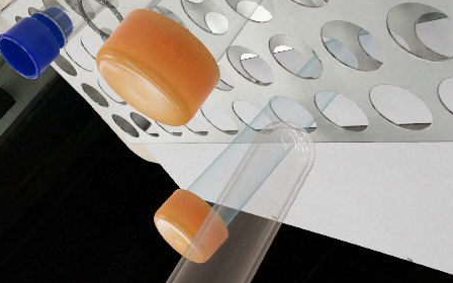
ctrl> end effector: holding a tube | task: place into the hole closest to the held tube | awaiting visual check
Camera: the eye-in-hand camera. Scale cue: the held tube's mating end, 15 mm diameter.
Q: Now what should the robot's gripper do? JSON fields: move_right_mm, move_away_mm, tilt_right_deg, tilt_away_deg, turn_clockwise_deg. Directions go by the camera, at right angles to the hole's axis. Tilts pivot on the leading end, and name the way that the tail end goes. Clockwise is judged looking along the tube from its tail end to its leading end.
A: {"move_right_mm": -0.1, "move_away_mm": 0.7, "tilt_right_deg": -3, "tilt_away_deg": 8, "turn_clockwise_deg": 0}
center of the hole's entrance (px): (351, 46)
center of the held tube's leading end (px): (296, 129)
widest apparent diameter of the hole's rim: 70 px
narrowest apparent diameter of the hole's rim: 41 px
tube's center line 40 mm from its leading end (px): (218, 265)
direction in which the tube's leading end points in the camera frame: [0.50, -0.69, 0.52]
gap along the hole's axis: 29.9 mm
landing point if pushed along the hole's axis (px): (353, 45)
